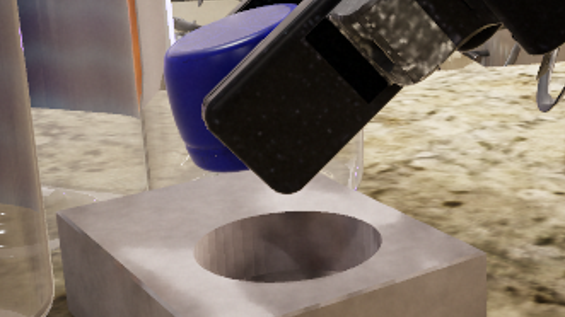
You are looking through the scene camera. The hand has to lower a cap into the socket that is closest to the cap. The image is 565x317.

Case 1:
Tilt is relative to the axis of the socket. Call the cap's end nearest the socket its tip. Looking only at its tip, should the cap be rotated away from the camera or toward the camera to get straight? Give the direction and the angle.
Toward the camera, 3°
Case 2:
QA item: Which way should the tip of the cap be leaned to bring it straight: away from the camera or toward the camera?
The tip should be leaned 3° toward the camera.
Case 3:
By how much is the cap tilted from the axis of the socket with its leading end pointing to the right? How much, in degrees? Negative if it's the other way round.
+16
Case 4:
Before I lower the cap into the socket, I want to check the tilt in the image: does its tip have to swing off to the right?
No
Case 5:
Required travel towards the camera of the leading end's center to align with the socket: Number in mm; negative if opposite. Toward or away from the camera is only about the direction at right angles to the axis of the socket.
-0.7
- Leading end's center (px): x=272, y=138
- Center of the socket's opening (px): x=288, y=243
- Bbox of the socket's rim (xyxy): [193, 210, 381, 282]
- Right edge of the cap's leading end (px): x=349, y=112
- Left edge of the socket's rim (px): x=193, y=250
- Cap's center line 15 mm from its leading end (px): x=245, y=65
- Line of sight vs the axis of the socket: 68 degrees
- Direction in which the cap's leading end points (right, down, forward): [0.28, 0.89, 0.35]
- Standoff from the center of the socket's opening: 21.8 mm
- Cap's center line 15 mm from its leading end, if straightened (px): x=267, y=60
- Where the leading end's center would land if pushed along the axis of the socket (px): x=279, y=245
